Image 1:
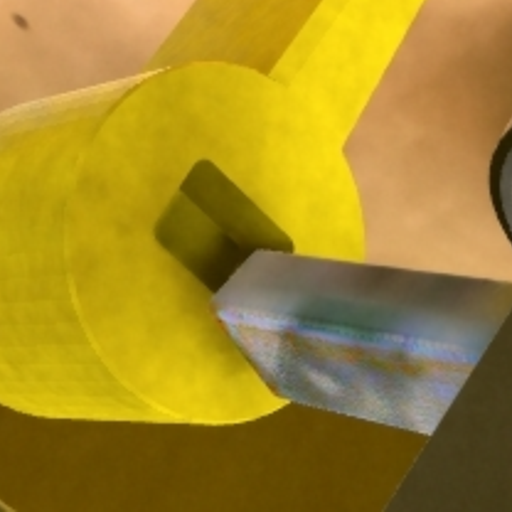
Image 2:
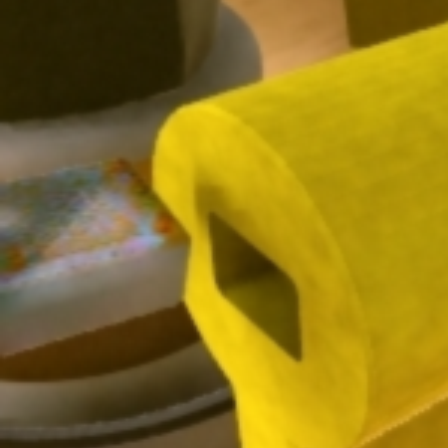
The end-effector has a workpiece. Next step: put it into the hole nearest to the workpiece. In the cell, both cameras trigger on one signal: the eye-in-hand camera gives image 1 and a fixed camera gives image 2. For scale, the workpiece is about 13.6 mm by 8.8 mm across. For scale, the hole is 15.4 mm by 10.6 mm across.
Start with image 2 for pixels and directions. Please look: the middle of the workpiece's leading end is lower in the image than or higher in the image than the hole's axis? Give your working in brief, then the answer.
Leading end at [158, 227], hole at [254, 286]
Gap along the axis ≈ 5.4 mm
Pushed straight in, it lands at [215, 206]
Its miss has a component of 88.7 px toward the top of the picture
Scale that way ≈ 10.31 px/mm
Offset = 88.7 / 10.31 = 8.6 mm
Answer: higher

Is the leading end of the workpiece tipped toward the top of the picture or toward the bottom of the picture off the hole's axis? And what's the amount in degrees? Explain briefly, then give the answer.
Leading end at [158, 227]
10 mm back along its center line: [39, 258]
If it were straight, that would be at [43, 271]
The difference has a component of 13.9 px toward the top of the picture
At about 11.38 px/mm, that's 13.9 / 11.38 = 1.2 mm
Its rear end leans asin(1.2 / 10) = 7° that way, so its leading end points toward the bottom of the picture
Answer: down, 7 degrees

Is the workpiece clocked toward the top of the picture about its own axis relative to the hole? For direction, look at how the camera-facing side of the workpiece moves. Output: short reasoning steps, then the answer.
Across its leading end, its midline runs from [155, 262] to [162, 191]
Matched to the hole, that would run from [158, 266] to [159, 188]
So it's rolled about 8° toward the bottom of the picture
Answer: no

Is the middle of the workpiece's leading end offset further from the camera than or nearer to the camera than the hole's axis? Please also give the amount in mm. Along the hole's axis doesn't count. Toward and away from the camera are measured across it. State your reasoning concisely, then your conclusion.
Image 2: leading end at [158, 227], hole at [254, 286]
Image 1: leading end at [264, 322], hole at [226, 240]
Let g be the gap along the axis, d the offset away from image 2's camera, and s the offset downward in image 2
s ≈ -8.6 mm
In image 2 it looks 5.1 mm out along the axis: 0.93 g + 0.36 d + 0.01 s = 5.1
In image 1 it looks 3.1 mm out along the axis: 0.56 g + 0.82 d + 0.04 s = 3.1
Solving: g = 5.4 mm, d = 0.5 mm
Answer: further, 0.5 mm

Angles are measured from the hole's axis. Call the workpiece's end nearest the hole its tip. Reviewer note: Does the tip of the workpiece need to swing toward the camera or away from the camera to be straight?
The tip needs to swing 2° toward the camera.
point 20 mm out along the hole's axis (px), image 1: [345, 227]
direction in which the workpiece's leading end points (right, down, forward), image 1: [-0.60, 0.01, 0.80]
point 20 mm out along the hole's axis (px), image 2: [31, 382]
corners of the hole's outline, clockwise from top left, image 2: [206, 205], [297, 283], [303, 367], [215, 289]
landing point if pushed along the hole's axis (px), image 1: [234, 324]

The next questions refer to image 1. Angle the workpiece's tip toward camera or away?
toward
